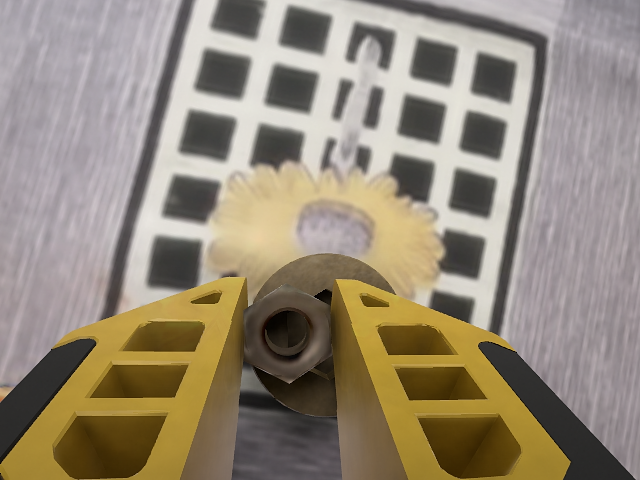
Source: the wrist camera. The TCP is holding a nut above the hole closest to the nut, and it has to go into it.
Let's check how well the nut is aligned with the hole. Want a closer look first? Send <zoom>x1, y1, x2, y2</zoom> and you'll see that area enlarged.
<zoom>150, 180, 450, 480</zoom>
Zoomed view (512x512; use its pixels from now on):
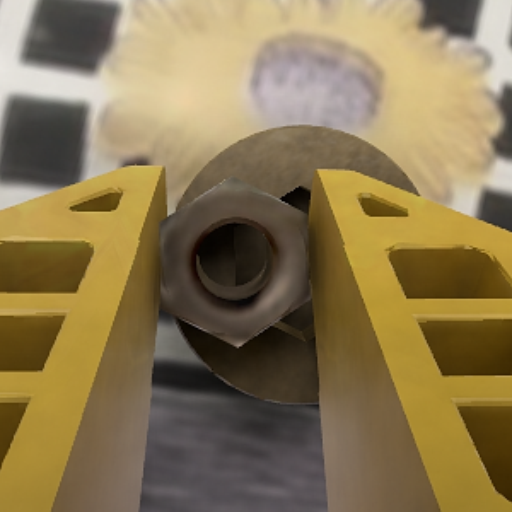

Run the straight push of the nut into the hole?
No. Move the nut 10.2 mm to the right and 1.8 mm toward the bottom of the picture. Then push it straight in.
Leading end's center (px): [232, 252]
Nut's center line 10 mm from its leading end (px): [234, 259]
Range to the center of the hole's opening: 11.3 cm
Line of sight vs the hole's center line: 9°

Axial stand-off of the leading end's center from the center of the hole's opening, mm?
Unclear when looking along the axis: roughly 0 to 12 mm. A side view would help.
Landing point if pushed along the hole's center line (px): [232, 250]
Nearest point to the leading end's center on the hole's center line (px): [305, 264]
